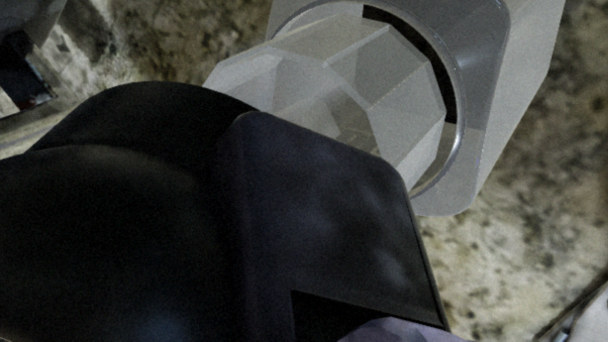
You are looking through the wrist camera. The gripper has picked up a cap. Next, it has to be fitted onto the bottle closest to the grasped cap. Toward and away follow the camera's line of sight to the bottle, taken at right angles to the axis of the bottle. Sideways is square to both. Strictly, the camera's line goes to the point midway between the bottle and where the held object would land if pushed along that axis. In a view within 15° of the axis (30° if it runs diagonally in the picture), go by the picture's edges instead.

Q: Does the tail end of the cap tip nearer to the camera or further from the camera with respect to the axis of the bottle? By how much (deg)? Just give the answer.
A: 1° nearer

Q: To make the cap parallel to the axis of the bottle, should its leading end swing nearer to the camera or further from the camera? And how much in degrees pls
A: 1° nearer

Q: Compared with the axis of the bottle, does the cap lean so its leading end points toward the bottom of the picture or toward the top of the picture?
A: Up

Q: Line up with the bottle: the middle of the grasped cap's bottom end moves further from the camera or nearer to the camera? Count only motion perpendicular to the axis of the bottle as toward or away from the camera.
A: Further

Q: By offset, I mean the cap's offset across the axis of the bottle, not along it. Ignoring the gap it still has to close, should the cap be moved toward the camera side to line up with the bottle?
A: No
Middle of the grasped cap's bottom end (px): [195, 231]
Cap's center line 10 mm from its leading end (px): [164, 280]
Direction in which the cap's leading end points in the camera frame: [0.34, -0.49, 0.80]
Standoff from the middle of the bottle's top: 29.8 mm
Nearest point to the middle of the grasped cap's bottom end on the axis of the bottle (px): [182, 235]
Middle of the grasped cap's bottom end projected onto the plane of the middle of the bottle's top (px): [292, 156]
